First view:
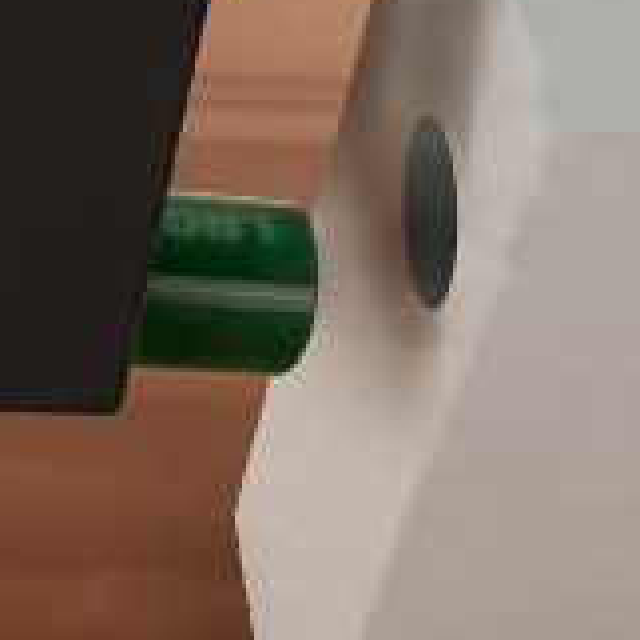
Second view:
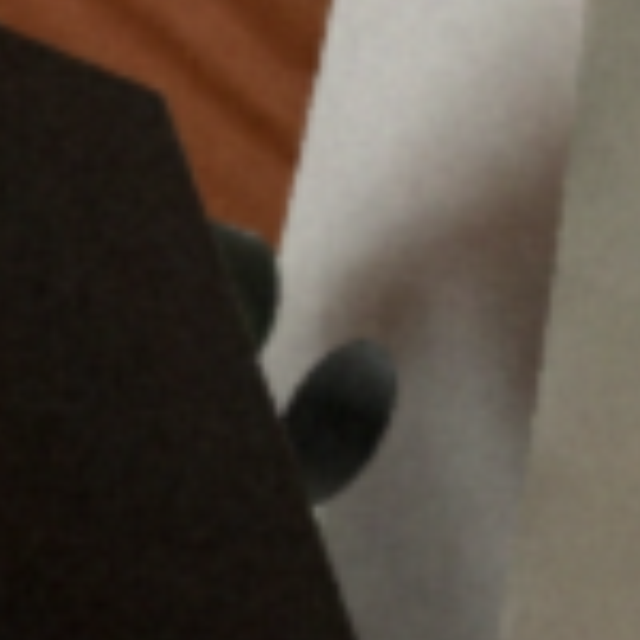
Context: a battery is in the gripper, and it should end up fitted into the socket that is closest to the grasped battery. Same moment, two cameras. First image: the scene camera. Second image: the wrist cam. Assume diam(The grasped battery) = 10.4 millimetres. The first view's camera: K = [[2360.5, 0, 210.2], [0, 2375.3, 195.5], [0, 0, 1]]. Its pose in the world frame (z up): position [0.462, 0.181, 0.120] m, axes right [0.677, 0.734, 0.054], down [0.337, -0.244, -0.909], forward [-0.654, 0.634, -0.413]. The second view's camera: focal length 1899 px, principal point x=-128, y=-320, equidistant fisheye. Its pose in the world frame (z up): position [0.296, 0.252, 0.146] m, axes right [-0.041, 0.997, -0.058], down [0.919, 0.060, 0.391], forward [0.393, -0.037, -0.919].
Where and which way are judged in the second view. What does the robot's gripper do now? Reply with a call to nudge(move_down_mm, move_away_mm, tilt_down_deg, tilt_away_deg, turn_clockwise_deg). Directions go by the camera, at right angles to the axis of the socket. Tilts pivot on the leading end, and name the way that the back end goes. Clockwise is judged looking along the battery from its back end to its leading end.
nudge(3.1, -3.9, -9, 5, 0)
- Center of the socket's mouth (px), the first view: x=429, y=212
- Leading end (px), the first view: x=291, y=289
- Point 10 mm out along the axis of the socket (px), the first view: x=264, y=217
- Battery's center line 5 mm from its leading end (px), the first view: x=212, y=283
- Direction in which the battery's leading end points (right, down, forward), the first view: [0.94, 0.08, 0.32]
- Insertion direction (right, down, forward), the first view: [0.98, -0.03, 0.19]
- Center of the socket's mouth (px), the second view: x=331, y=422
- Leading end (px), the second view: x=232, y=313
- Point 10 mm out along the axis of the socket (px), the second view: x=209, y=358
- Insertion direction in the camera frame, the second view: [0.82, 0.54, 0.18]
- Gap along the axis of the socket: 8 mm
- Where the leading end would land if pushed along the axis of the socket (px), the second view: x=326, y=364
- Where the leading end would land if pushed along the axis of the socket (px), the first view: x=419, y=284
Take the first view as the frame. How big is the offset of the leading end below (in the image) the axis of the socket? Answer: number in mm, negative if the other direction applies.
4
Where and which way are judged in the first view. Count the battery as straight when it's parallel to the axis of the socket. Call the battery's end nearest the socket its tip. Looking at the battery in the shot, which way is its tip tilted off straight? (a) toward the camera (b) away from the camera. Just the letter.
b
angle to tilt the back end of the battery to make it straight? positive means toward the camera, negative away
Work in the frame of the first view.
-8°
